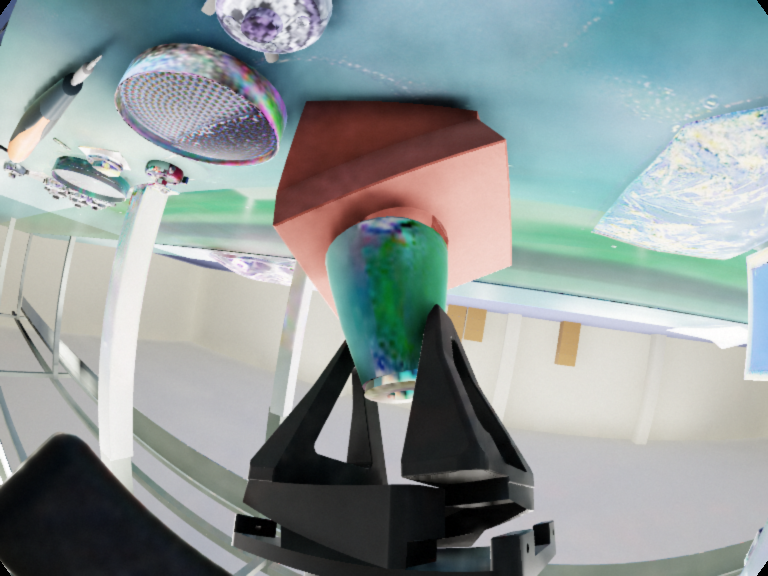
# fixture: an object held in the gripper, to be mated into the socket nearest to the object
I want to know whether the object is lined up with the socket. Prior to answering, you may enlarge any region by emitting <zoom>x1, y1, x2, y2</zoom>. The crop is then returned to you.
<zoom>80, 120, 480, 520</zoom>
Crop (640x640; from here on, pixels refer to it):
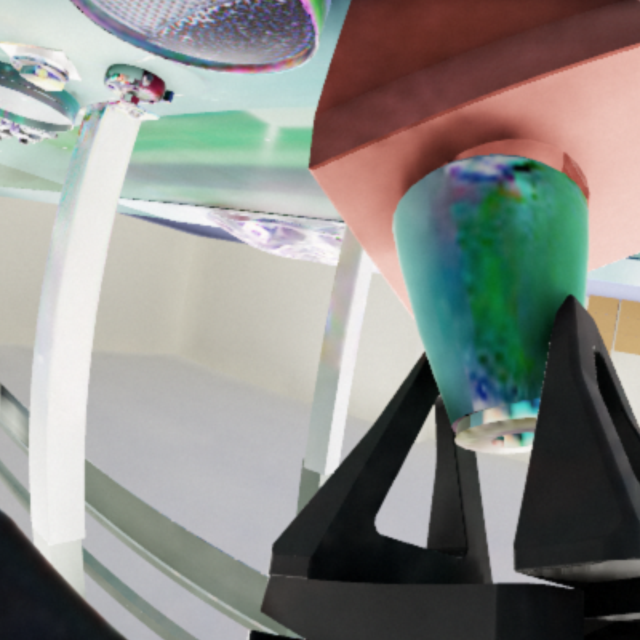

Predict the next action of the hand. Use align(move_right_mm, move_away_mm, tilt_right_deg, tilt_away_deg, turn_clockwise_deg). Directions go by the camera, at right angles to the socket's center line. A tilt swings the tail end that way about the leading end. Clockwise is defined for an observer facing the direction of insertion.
align(3.7, 9.4, 10, -7, 0)
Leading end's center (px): (490, 218)
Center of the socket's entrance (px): (502, 218)
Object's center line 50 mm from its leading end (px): (503, 360)
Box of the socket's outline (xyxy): [409, 139, 589, 281]
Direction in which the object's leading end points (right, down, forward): [-0.07, -0.82, 0.57]
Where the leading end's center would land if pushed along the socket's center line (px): (485, 202)
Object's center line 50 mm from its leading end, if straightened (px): (531, 342)
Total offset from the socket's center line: 10.1 mm
